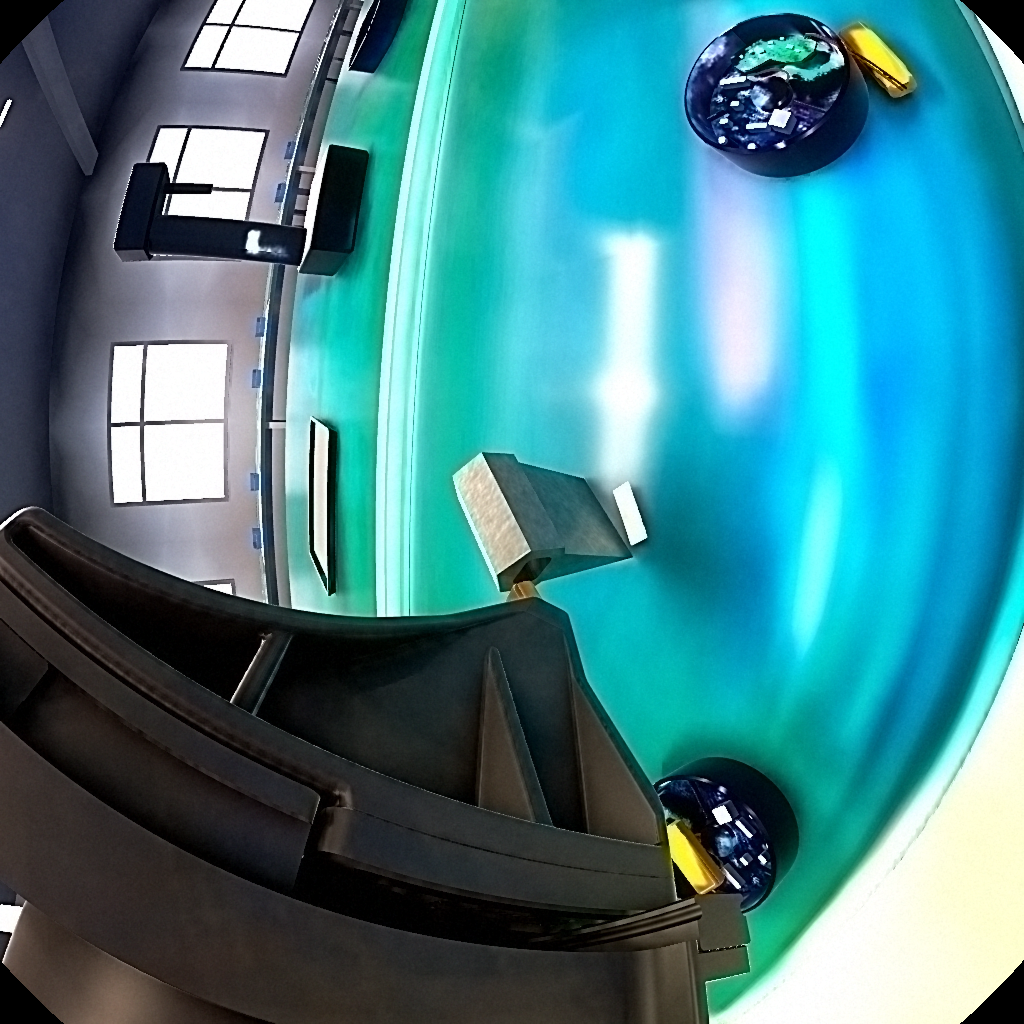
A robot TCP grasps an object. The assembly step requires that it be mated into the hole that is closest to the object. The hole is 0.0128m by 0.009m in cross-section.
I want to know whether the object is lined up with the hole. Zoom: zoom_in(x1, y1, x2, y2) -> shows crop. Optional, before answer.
zoom_in(440, 530, 580, 670)
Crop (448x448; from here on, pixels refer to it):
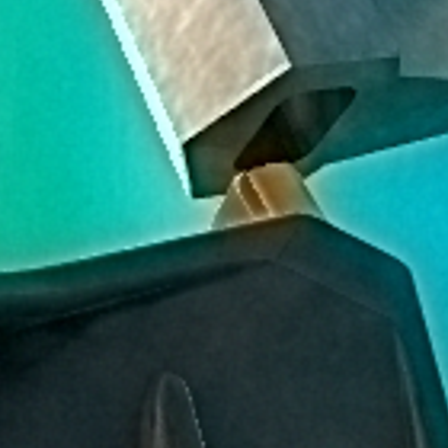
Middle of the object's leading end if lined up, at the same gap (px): [309, 160]
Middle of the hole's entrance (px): [294, 130]
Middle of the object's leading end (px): [245, 191]
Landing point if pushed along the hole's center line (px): [230, 160]
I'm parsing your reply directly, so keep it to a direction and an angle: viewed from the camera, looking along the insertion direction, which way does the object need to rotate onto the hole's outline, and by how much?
clockwise 5.4°
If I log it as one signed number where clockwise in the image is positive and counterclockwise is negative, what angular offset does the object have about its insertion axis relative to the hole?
-5.4°
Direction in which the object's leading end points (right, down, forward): [-0.47, -0.71, 0.53]
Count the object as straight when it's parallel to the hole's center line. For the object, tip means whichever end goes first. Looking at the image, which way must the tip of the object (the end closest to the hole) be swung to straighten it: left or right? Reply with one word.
right
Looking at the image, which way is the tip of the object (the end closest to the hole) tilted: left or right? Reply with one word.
left
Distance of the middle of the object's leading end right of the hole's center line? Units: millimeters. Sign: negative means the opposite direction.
-6.4
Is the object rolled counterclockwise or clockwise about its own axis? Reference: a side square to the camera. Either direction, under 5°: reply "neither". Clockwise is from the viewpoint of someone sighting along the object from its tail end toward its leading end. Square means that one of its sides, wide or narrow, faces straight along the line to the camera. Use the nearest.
Clockwise
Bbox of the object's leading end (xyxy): [204, 154, 286, 226]
